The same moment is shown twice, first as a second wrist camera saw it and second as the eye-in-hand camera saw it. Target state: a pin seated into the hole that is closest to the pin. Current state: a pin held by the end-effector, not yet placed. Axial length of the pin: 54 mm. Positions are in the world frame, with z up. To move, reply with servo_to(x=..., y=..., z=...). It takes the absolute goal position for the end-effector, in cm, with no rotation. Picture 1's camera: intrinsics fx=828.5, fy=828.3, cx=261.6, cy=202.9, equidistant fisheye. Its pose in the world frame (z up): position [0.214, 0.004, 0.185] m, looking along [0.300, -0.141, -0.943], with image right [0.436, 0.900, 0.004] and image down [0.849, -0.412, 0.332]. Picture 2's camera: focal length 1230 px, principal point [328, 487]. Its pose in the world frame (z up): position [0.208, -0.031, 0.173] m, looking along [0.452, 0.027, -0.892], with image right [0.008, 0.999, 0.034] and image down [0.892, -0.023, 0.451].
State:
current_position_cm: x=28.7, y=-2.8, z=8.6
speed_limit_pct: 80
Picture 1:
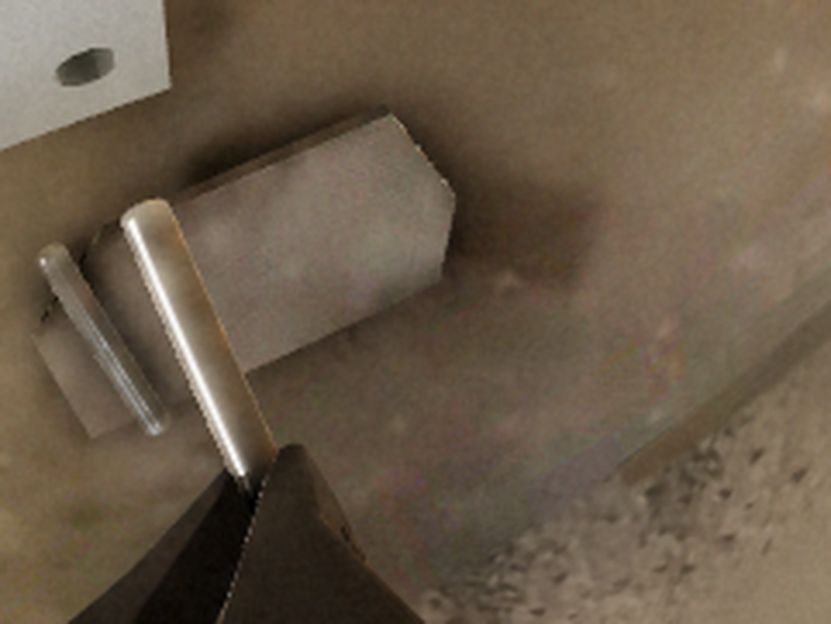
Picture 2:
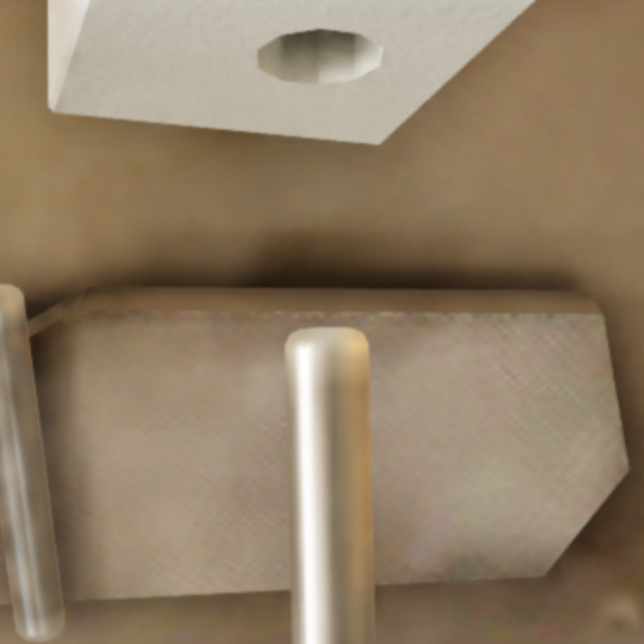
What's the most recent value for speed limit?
80%
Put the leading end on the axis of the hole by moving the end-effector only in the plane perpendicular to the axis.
servo_to(x=28.6, y=-2.8, z=8.8)
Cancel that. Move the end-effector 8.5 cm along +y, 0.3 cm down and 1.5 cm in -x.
servo_to(x=27.2, y=5.7, z=8.3)
